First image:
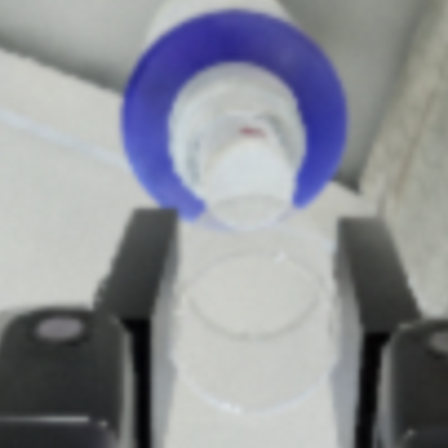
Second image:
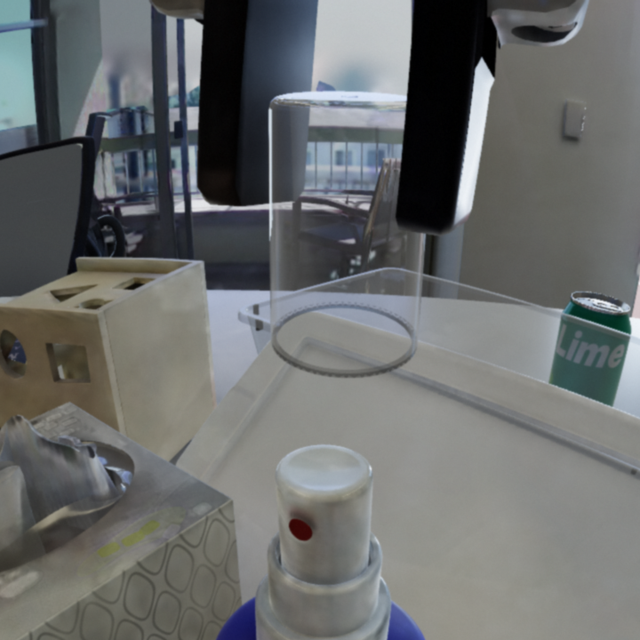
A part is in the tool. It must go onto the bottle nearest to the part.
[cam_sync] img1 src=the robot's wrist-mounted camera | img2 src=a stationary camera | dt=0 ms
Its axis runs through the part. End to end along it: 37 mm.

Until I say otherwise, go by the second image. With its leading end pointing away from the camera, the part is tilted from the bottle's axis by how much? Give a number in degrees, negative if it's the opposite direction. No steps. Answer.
8

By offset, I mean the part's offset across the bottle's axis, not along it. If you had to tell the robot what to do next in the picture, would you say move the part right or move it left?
I'd say move it left.

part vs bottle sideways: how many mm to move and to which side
2.7 mm, left

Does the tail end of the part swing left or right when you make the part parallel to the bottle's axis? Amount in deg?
0°

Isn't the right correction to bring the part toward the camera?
Yes

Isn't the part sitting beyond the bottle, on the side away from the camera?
Yes
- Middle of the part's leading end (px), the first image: (252, 268)
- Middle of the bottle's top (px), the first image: (248, 186)
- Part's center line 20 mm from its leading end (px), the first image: (253, 299)
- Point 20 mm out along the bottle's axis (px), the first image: (255, 220)
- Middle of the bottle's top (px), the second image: (324, 468)
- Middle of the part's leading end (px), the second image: (344, 337)
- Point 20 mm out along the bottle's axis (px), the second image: (325, 354)
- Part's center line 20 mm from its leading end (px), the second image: (347, 215)
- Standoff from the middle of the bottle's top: 19.8 mm
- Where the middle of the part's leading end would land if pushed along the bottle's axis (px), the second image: (341, 444)
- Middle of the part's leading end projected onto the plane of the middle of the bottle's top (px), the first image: (246, 229)

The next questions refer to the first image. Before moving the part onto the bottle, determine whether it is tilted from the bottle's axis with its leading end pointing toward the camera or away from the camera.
Away

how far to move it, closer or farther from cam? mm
closer, 7.6 mm
